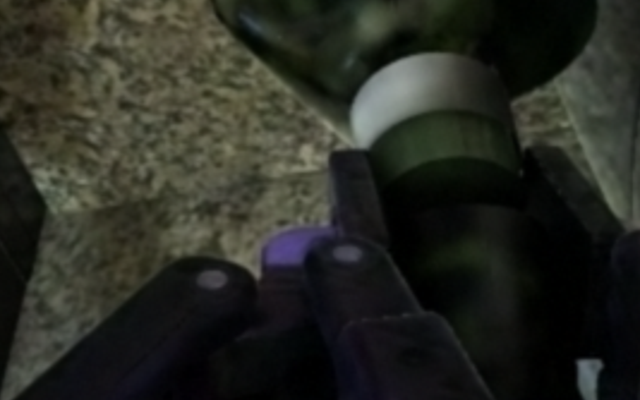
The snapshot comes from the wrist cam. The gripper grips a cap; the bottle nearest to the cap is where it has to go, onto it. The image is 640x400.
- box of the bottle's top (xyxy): [373, 156, 528, 262]
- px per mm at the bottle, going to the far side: 3.8
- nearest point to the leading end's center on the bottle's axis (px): (459, 251)
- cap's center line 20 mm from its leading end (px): (474, 364)
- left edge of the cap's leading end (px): (369, 262)
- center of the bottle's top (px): (450, 211)
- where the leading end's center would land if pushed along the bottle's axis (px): (449, 211)
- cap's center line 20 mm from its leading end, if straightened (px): (479, 351)
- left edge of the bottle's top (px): (374, 226)

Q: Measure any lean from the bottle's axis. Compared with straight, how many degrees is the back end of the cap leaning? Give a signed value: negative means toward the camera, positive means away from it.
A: +12°

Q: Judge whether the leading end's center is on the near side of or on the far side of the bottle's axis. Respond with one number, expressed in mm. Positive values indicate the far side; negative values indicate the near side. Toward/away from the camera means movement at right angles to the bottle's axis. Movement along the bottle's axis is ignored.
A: -0.2
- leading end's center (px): (457, 250)
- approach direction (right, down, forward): [-0.02, -0.64, 0.77]
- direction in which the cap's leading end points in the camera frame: [-0.02, -0.79, 0.61]
